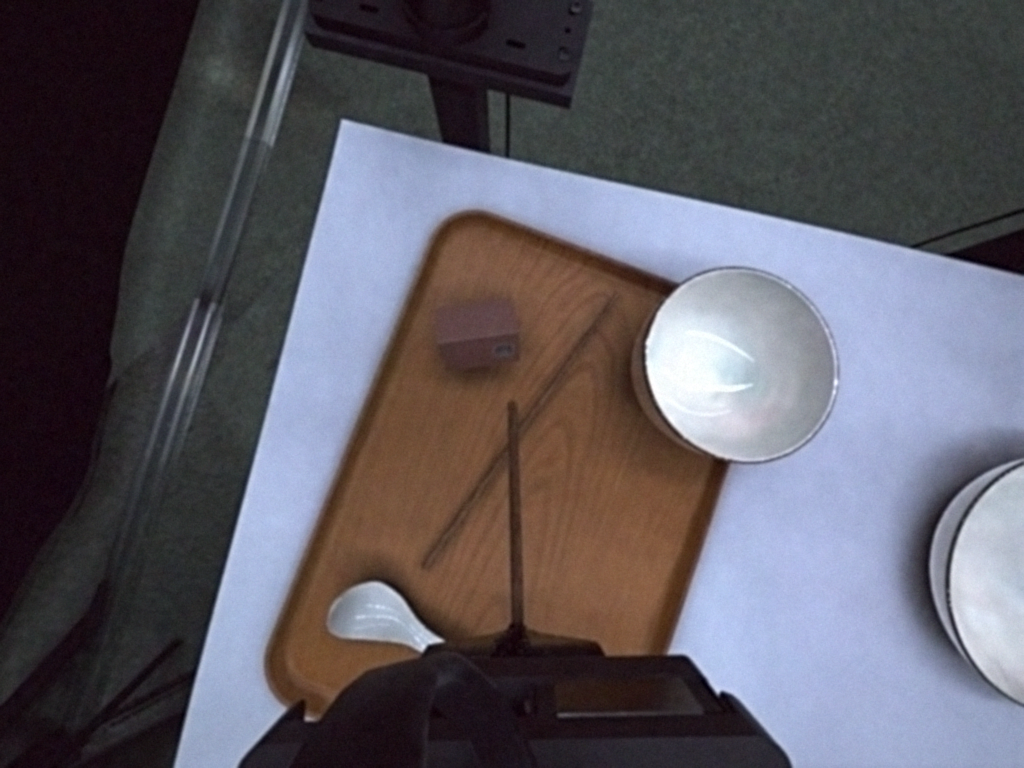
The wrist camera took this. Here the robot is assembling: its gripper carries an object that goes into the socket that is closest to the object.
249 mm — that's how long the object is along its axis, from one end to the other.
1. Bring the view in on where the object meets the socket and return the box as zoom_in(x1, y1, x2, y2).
zoom_in(450, 310, 580, 440)
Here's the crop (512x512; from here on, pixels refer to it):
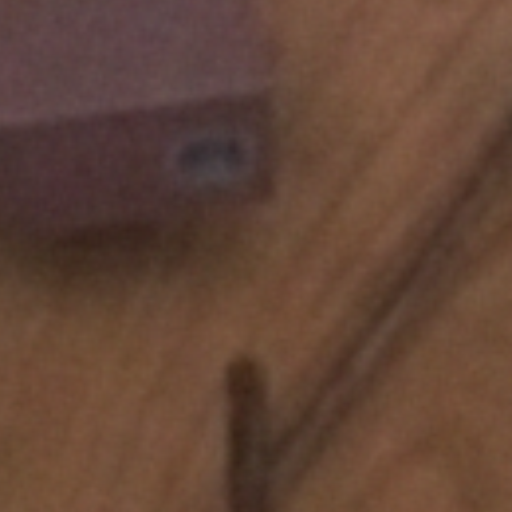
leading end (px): (245, 366)
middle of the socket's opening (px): (211, 158)
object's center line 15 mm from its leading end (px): (247, 455)
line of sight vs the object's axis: 61.3 degrees
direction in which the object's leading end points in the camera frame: [-0.02, -0.85, 0.53]
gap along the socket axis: 35 mm
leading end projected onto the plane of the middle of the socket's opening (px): (212, 179)
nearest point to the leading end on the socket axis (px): (245, 349)
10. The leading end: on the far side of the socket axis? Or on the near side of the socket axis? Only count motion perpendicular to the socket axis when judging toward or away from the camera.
far side
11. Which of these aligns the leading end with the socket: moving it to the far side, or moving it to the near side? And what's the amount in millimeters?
near side, 6 mm
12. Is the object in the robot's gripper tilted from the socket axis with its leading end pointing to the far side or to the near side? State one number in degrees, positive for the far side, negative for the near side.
2.9
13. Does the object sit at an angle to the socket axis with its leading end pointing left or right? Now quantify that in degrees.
right, 7.6 degrees
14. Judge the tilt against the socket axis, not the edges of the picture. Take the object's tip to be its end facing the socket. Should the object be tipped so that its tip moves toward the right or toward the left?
Its tip should move toward the left.
